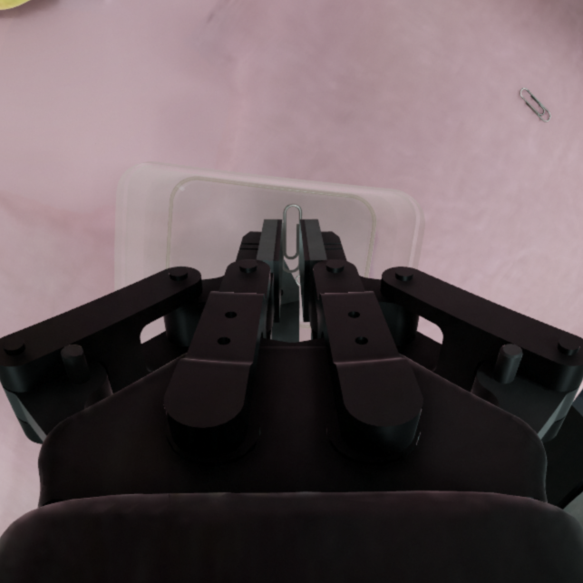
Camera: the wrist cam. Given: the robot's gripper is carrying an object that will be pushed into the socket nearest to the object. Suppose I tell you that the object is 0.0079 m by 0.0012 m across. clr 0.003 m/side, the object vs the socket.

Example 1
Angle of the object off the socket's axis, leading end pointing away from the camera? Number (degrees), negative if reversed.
+7

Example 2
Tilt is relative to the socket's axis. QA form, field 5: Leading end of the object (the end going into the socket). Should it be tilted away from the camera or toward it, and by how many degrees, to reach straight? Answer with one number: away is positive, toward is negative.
-7°

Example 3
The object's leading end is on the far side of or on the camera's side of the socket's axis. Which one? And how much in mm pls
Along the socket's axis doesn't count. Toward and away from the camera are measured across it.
0 mm

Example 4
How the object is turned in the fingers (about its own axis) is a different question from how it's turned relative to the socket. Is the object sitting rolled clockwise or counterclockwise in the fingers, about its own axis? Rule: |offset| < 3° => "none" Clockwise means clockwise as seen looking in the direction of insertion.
counterclockwise
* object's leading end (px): (291, 272)
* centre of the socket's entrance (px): (265, 292)
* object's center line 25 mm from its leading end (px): (291, 212)
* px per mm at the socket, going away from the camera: 1.0
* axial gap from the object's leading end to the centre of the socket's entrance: 8 mm
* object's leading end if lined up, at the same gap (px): (265, 272)
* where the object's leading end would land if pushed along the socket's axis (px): (291, 292)
